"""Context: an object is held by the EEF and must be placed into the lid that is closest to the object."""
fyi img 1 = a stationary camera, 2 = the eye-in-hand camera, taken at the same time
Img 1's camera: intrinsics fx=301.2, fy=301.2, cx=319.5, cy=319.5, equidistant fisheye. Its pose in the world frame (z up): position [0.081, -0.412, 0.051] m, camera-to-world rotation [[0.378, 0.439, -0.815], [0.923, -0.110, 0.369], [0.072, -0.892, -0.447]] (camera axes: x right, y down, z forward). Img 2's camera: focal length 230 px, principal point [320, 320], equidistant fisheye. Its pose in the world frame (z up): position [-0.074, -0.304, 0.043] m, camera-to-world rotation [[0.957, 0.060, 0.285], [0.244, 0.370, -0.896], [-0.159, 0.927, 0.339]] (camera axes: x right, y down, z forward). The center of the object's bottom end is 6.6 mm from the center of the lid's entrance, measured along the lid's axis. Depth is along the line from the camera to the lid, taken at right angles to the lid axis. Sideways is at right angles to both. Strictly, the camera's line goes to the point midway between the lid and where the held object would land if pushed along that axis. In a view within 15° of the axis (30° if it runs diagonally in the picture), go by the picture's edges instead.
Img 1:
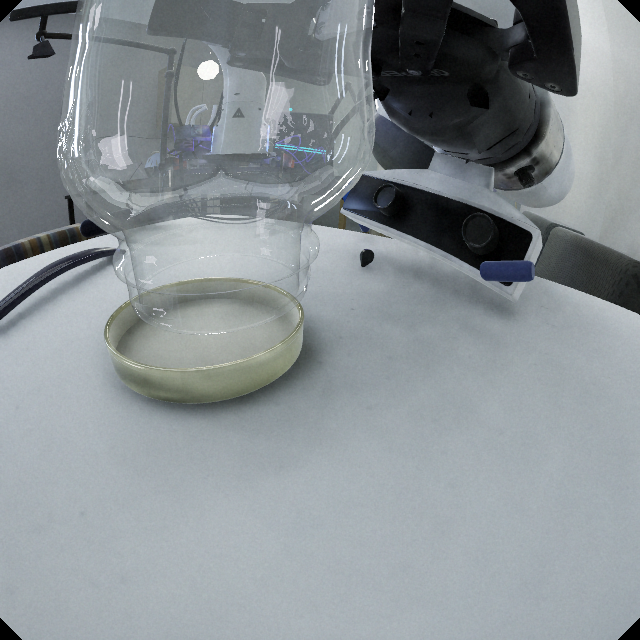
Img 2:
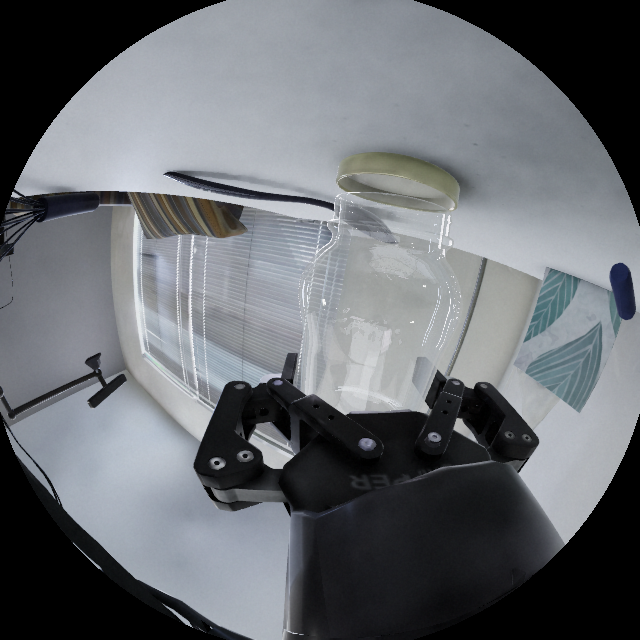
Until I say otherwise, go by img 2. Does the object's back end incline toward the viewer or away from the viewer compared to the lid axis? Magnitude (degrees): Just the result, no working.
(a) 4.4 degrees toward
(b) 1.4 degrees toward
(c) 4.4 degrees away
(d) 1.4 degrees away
c
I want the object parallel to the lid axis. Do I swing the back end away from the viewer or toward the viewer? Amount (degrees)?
Toward, 4.4 degrees
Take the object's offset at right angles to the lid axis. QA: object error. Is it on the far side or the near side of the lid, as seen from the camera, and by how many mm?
Near side, 7.5 mm
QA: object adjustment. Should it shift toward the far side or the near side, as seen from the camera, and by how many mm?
Far side, 7.5 mm
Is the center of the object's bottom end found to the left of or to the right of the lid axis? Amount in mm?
Left, 0.7 mm
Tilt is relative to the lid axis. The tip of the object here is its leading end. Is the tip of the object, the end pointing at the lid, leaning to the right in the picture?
No
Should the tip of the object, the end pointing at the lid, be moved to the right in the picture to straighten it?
Yes
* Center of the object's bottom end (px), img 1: [218, 284]
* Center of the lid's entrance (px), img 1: [202, 310]
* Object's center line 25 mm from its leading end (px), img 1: [214, 209]
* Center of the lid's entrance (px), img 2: [396, 195]
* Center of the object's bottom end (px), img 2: [393, 203]
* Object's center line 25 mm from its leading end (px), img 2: [388, 251]
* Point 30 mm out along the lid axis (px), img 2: [387, 248]
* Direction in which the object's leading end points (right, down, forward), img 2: [0.07, -0.92, -0.39]
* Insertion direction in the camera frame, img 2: [0.16, -0.93, -0.34]
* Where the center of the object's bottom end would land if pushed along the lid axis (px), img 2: [395, 191]
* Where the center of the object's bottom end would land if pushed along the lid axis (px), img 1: [219, 303]
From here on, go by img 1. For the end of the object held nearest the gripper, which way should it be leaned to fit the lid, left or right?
right
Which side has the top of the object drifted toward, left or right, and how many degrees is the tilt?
Left, 1.7°
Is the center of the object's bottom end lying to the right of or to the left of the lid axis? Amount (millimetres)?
Right, 6.0 mm
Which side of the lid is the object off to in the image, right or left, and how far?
Right, 6.0 mm
